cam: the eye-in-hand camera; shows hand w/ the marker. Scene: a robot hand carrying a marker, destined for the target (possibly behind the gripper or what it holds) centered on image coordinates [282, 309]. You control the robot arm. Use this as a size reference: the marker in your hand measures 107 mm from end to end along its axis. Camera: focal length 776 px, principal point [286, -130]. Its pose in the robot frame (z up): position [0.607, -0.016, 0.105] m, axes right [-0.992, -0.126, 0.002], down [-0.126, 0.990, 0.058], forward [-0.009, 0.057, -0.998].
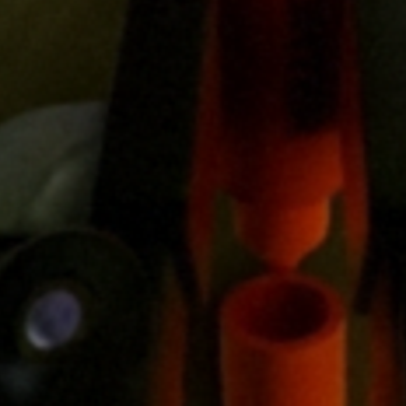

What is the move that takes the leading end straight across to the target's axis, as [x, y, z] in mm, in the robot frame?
[-0.1, 0.0, 0.4]
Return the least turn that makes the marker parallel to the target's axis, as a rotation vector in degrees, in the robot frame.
[15, 2, 1]
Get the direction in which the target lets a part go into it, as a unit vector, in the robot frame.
[-0.15, 0.99, -0.01]
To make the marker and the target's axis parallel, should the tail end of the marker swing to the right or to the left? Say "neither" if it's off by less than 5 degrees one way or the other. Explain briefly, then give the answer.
Leading end at [280, 277]
30 mm back along its center line: [281, 75]
If it were straight, that would be at [275, 47]
The difference has a component of 4.5 px to the right
At about 8.31 px/mm, that's 4.5 / 8.31 = 0.5 mm
Its tail end leans asin(0.5 / 30) = 1° that way, so its leading end points to the left
So: neither
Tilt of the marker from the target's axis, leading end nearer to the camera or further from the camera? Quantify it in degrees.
further, 15 degrees
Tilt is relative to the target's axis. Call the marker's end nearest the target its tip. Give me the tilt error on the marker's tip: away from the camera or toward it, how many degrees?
Away from the camera, 15°
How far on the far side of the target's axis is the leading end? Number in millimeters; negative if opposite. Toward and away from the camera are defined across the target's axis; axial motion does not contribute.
0.4
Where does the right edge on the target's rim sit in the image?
[330, 307]
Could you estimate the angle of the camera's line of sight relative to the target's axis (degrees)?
57 degrees
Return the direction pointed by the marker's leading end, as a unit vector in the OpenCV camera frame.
[0.00, 0.95, 0.32]
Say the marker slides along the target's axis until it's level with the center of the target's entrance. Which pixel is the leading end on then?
[281, 307]
